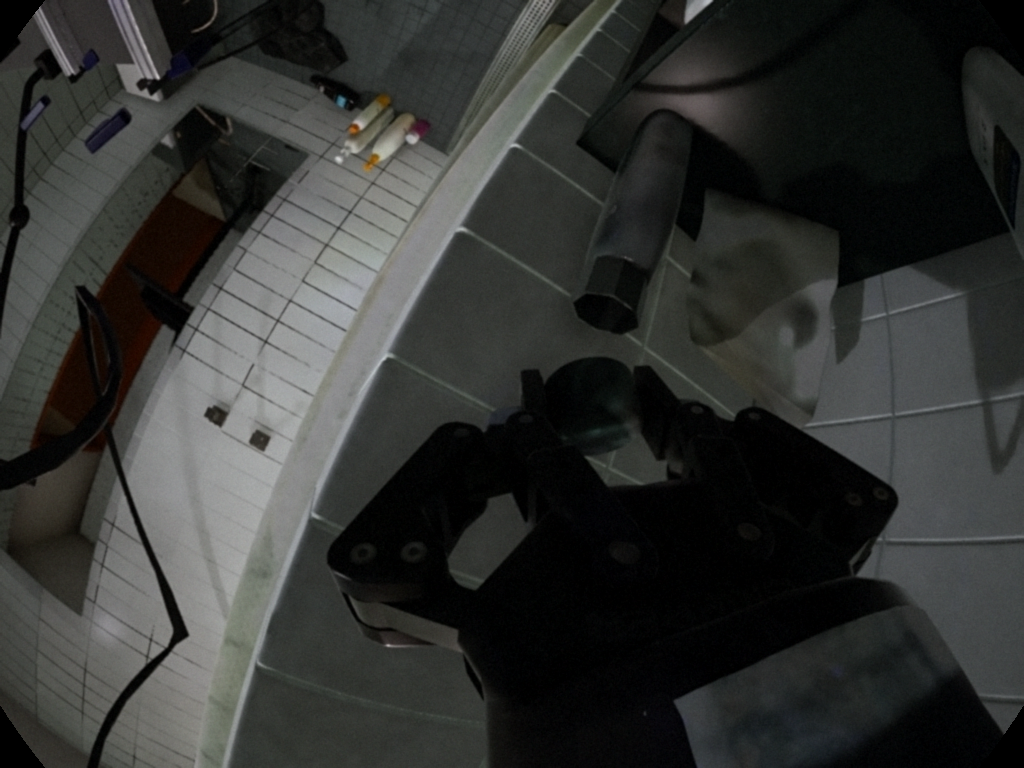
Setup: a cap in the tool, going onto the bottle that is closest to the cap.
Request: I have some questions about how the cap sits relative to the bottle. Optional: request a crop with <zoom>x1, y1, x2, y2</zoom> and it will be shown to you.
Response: <zoom>490, 280, 720, 510</zoom>
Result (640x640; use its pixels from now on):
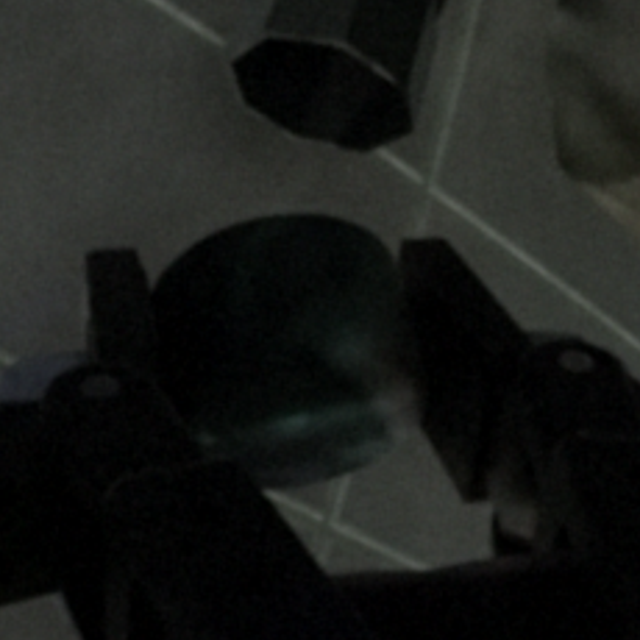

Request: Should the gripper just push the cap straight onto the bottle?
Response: No. Swing the cap's back end 24° to the left and 16° away from the viewer, pivoting on its leading end. Shift the cap 2.3 mm to the left. Then slide it straight on.

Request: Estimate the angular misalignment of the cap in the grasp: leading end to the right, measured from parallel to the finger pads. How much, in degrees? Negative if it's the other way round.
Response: -1

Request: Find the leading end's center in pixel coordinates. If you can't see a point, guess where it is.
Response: (272, 288)

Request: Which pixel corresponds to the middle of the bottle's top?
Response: (318, 95)

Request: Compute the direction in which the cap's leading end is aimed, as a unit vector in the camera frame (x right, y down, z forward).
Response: [-0.05, -0.81, 0.58]

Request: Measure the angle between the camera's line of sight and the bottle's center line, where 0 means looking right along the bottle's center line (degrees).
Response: 58°

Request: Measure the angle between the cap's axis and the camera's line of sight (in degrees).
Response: 56°

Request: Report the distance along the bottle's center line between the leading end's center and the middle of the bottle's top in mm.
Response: 32.7 mm

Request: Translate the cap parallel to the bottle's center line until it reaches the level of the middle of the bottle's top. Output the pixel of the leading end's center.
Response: (333, 99)
